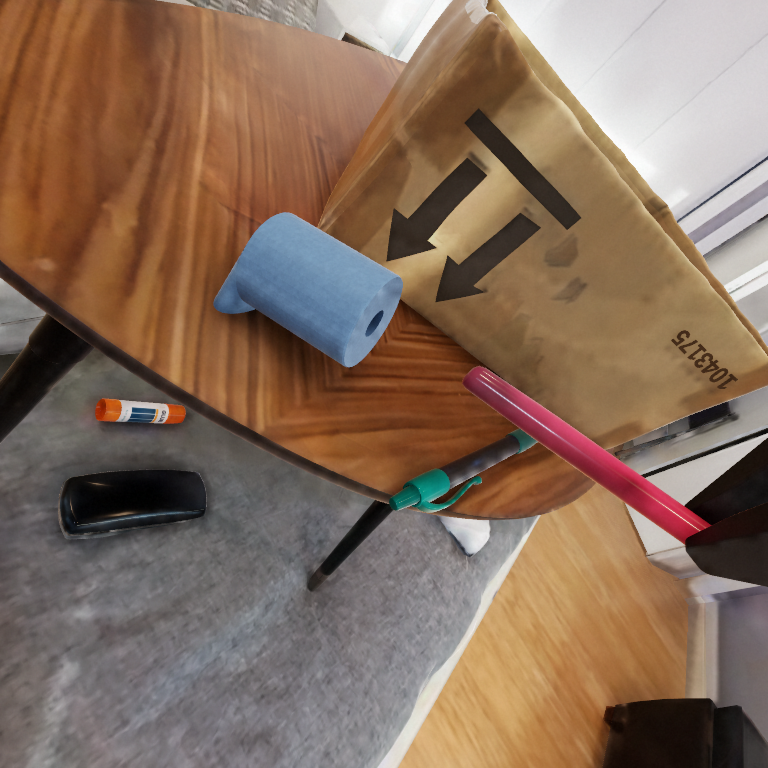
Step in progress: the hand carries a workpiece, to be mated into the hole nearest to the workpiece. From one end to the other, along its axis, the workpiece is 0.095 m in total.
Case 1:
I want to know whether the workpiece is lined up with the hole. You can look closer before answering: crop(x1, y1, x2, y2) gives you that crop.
crop(300, 220, 610, 530)
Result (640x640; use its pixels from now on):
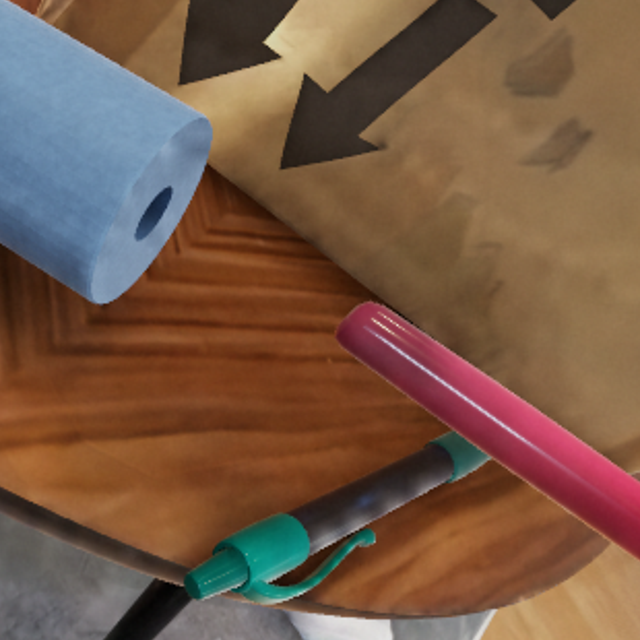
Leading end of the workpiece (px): x=344, y=316
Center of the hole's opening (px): x=153, y=213
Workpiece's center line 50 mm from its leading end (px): x=624, y=514
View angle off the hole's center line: 74°
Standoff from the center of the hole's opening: 35 mm
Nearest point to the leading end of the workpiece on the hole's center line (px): x=337, y=326
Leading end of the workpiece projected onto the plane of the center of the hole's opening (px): x=158, y=202

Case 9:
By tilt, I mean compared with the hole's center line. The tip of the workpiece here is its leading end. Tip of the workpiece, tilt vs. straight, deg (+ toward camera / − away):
3°

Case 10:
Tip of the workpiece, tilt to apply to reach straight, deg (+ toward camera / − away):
-3°

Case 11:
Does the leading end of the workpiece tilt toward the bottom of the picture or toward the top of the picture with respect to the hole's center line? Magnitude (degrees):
Up, 4°
